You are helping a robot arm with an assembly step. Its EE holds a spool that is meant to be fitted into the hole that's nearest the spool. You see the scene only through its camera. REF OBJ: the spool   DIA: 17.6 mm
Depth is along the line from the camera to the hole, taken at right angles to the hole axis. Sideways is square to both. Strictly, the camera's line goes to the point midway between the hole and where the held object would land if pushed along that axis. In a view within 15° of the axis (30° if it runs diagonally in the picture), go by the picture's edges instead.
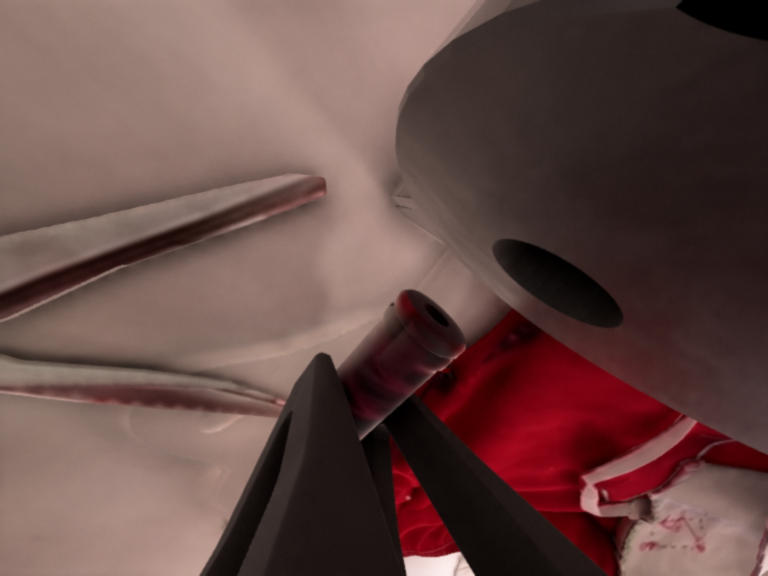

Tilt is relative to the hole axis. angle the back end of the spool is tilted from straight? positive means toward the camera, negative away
-14°
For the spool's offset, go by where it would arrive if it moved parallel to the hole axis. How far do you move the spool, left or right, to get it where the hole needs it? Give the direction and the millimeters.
9.6 mm right
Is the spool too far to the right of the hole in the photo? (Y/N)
N
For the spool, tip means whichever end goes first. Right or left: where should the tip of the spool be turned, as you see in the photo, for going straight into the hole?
left
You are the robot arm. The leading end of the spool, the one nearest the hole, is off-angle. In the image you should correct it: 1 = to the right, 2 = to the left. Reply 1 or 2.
2
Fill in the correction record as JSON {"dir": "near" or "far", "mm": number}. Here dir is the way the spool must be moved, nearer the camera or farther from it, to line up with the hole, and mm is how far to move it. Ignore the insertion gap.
{"dir": "near", "mm": 6.2}
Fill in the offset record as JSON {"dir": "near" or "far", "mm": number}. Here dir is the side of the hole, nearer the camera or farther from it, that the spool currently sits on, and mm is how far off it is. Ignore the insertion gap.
{"dir": "far", "mm": 6.2}
